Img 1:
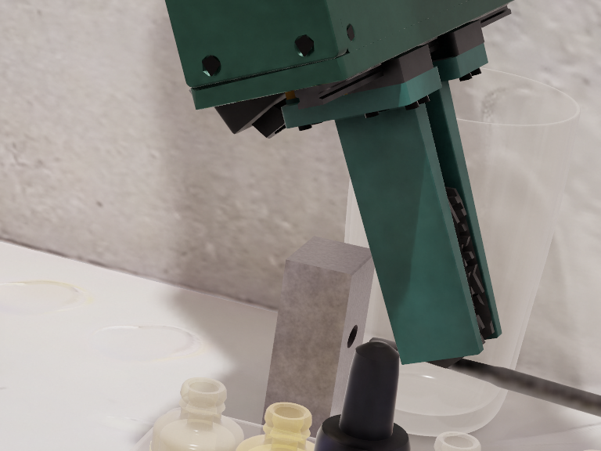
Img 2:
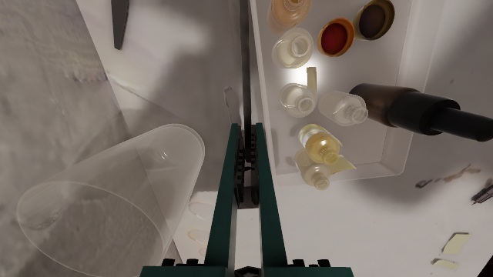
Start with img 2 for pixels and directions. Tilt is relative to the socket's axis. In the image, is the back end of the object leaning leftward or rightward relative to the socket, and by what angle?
Rightward, 7°
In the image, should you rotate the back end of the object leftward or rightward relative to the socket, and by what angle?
Leftward, 7°
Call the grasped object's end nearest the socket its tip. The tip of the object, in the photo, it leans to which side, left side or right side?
left
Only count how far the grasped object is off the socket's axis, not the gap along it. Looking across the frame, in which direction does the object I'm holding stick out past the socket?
To the right.
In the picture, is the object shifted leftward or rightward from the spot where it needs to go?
It's shifted rightward.
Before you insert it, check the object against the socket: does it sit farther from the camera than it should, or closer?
Closer
